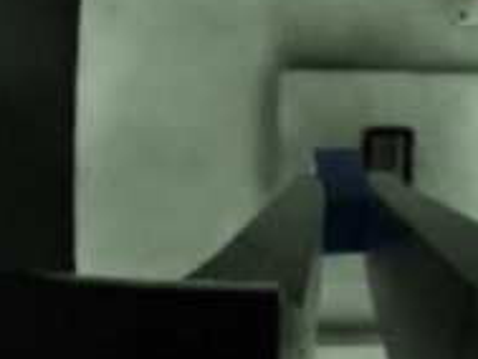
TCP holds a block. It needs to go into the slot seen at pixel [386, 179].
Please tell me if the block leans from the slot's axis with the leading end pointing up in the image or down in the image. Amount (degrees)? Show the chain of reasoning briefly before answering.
Leading end at (331, 186)
20 mm back along its center line: (341, 215)
If it were straight, that would be at (339, 203)
The difference has a component of 11.9 px down in the image
At about 5.48 px/mm, that's 11.9 / 5.48 = 2.2 mm
Its back end leans asin(2.2 / 20) = 6° that way, so its leading end points up in the image
Answer: up, 6 degrees

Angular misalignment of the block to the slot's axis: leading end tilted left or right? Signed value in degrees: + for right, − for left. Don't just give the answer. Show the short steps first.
Leading end at (331, 186)
20 mm back along its center line: (341, 215)
If it were straight, that would be at (339, 203)
The difference has a component of 1.5 px right
At about 5.61 px/mm, that's 1.5 / 5.61 = 0.3 mm
Its back end leans asin(0.3 / 20) = 1° that way, so its leading end points left
Answer: -1

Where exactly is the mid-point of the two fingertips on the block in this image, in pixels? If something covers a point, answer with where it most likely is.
(332, 200)

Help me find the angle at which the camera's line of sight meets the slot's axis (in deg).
13 degrees

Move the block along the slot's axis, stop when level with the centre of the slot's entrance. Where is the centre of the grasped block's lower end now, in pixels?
(328, 180)
